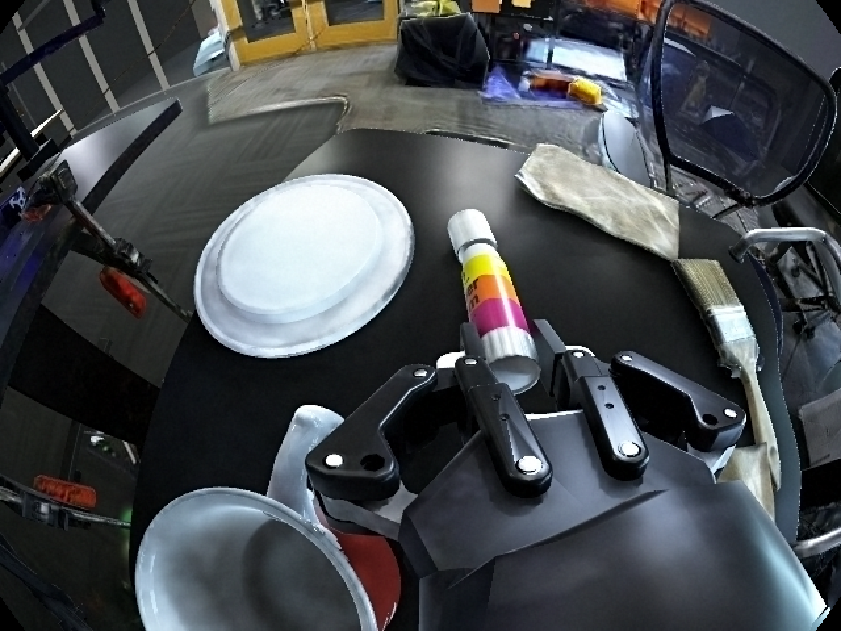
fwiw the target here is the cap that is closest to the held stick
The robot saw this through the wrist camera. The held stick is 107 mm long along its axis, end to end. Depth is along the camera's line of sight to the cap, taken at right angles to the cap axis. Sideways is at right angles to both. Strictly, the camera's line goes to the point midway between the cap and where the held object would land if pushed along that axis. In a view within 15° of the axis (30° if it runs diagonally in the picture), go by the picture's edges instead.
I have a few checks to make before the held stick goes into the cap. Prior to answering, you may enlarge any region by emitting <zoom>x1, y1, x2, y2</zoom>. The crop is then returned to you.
<zoom>400, 180, 580, 360</zoom>
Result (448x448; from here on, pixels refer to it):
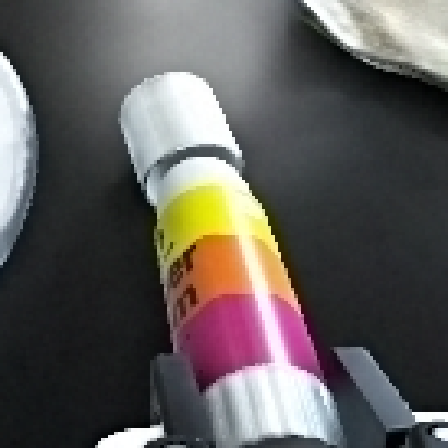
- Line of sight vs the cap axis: 52°
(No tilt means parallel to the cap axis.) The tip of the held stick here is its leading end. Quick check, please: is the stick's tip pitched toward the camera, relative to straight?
No
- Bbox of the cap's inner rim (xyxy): [146, 144, 240, 210]
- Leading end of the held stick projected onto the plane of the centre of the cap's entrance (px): [192, 172]
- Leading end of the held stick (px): [200, 193]
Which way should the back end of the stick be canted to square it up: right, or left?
It should be canted right.
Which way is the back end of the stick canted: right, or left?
It's canted left.
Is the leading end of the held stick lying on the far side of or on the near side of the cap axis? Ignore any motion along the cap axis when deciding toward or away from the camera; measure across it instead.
Near side
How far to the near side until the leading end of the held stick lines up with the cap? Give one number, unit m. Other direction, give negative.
-0.0030
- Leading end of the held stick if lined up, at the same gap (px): [201, 200]
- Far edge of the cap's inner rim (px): [203, 205]
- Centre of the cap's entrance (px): [193, 178]
